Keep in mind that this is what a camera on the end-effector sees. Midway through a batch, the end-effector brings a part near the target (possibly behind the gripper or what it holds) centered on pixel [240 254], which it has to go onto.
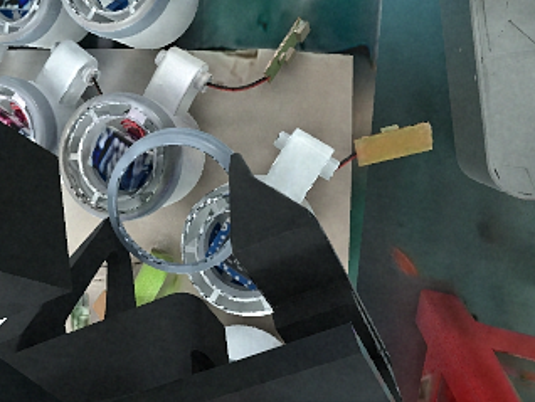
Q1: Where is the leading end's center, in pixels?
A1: (180, 198)
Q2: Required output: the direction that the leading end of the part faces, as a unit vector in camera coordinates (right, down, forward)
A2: [0.19, -0.16, 0.97]
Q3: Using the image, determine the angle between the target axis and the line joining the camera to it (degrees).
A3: 19
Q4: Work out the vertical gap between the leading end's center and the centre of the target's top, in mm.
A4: 8.1
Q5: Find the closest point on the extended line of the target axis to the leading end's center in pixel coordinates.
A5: (235, 259)
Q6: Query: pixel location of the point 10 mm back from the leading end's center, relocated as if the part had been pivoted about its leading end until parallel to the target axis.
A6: (172, 202)
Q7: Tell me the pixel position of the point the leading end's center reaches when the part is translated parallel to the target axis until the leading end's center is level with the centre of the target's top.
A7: (186, 196)
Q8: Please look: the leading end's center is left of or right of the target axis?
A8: Left
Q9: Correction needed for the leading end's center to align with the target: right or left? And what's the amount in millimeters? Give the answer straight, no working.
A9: 23.6 mm right
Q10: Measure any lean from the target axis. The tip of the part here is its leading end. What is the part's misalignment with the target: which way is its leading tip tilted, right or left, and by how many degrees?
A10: Left, 9 degrees
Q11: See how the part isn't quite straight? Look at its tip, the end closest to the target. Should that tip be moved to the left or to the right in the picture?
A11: Right
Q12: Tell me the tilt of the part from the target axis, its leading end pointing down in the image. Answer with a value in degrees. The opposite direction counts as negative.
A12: -7
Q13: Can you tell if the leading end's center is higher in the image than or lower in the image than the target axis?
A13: Higher
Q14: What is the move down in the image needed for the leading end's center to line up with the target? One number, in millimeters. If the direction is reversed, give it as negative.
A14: 23.4
